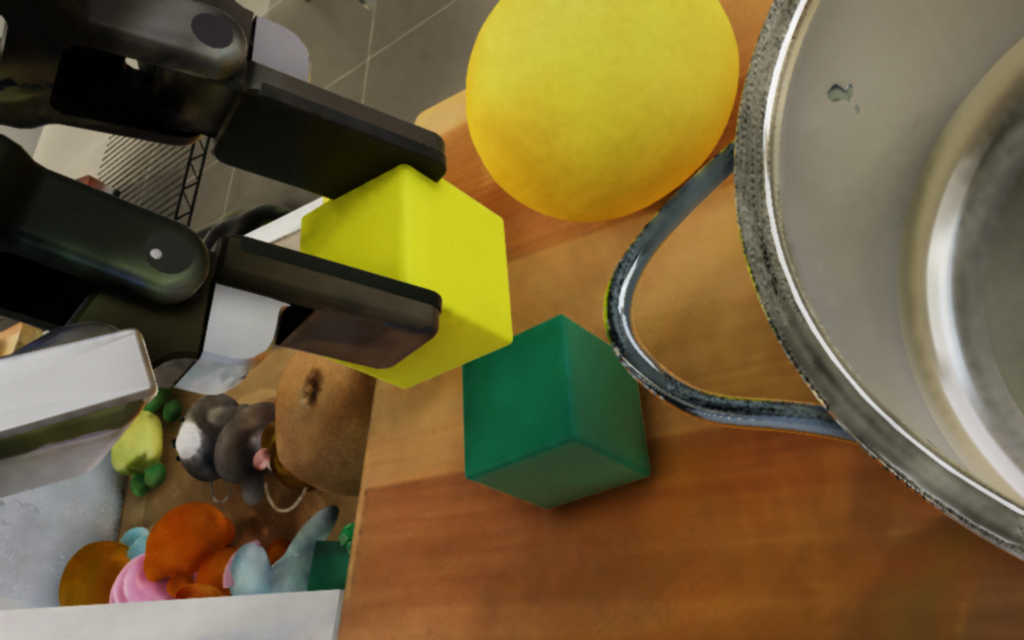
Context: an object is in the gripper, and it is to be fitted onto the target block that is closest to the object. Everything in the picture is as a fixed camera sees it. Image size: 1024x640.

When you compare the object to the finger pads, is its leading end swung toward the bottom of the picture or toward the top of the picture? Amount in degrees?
0°
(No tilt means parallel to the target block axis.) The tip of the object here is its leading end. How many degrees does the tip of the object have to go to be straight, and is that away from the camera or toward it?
3°, toward the camera
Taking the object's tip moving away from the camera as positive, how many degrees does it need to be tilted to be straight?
-3°
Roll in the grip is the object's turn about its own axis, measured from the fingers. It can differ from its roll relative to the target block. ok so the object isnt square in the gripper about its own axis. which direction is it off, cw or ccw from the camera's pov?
ccw
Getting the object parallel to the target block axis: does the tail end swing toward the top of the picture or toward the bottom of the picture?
up
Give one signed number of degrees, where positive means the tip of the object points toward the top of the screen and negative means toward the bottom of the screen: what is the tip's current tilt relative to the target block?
2
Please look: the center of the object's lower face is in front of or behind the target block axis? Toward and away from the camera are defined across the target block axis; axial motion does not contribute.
behind
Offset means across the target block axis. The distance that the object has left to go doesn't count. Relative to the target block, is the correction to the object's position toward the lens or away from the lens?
Toward the lens
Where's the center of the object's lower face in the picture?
(455, 304)
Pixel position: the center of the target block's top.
(512, 395)
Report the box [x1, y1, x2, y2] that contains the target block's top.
[459, 310, 575, 480]
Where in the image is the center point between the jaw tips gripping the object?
(415, 256)
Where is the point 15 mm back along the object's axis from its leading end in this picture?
(403, 277)
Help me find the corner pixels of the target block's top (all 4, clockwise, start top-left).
(459, 358), (562, 310), (575, 438), (462, 480)
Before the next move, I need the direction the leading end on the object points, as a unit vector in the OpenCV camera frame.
[0.62, 0.34, 0.71]
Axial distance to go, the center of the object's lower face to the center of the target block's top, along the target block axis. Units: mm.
18 mm
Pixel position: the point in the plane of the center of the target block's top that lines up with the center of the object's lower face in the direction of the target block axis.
(511, 337)
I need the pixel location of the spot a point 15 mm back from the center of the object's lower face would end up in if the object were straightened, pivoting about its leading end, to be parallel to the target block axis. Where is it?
(402, 274)
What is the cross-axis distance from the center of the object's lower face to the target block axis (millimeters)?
14 mm
